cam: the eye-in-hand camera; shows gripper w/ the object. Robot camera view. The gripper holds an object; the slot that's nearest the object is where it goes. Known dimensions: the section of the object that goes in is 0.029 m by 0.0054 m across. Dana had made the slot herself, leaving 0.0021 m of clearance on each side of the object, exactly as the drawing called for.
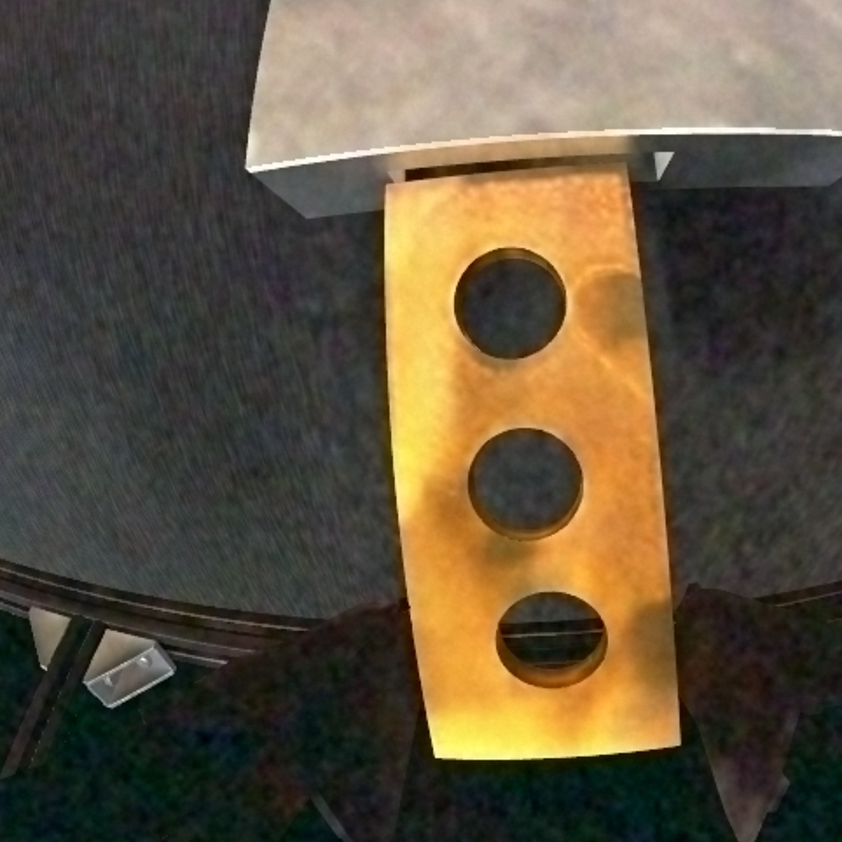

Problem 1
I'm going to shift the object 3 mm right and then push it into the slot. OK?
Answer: Yes. It's already straight, so go ahead.

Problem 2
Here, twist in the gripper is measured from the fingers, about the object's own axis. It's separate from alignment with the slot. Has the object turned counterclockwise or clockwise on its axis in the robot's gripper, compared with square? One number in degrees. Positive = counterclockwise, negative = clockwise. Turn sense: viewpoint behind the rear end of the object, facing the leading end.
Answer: +1

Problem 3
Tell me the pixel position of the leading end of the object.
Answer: (506,177)

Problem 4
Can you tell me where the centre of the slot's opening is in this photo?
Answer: (531,174)

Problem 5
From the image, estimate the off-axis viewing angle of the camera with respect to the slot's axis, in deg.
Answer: 68 degrees

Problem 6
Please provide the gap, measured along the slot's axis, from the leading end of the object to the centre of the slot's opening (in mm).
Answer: 0 mm

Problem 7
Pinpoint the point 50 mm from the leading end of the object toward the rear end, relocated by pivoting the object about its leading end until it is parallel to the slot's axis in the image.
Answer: (541,602)

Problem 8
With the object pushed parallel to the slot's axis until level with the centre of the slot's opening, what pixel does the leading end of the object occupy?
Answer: (506,174)

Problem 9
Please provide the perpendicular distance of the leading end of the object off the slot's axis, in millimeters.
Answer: 3 mm
